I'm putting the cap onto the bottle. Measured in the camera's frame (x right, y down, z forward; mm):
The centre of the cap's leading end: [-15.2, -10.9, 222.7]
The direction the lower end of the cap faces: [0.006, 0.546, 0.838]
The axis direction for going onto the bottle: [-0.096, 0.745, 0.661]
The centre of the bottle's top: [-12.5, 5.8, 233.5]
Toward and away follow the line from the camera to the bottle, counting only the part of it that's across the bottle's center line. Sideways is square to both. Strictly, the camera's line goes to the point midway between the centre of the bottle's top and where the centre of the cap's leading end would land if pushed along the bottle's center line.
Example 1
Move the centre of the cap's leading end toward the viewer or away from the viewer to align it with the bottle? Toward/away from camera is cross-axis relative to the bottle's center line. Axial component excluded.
toward

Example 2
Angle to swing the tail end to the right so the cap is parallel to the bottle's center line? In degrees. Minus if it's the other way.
+6

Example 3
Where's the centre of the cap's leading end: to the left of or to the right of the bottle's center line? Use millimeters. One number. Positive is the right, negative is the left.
-5

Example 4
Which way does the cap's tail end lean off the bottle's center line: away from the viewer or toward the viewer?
toward
